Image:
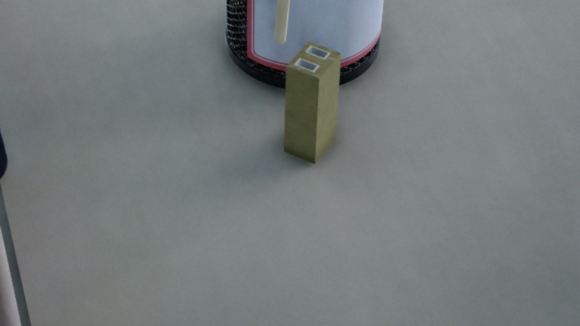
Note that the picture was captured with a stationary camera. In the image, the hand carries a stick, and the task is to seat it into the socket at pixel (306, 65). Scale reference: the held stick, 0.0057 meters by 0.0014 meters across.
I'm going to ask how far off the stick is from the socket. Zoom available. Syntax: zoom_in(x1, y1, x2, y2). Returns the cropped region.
zoom_in(220, 0, 340, 120)
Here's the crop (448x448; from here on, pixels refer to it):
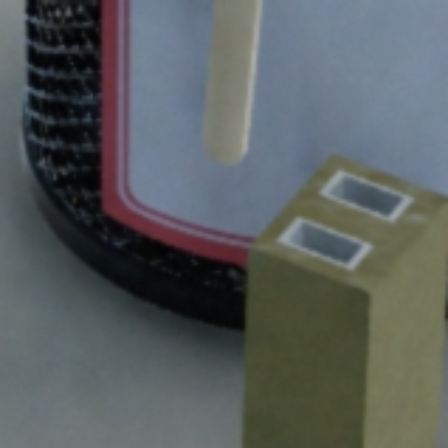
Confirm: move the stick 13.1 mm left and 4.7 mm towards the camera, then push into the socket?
Not yet. That move goes the wrong way. Swing the stick's tail end 4° left and 7° towards the camera, pivoting on its leading end. Shift the stick 13.1 mm right and 4.7 mm towards the camera. Then guide it straight in.
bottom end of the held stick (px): (222, 162)
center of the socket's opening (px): (325, 243)
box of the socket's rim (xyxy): [286, 221, 364, 264]
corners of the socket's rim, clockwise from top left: (303, 221), (364, 245), (347, 264), (286, 241)
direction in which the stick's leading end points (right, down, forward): [-0.09, 0.79, 0.61]
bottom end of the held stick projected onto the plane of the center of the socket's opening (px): (221, 215)
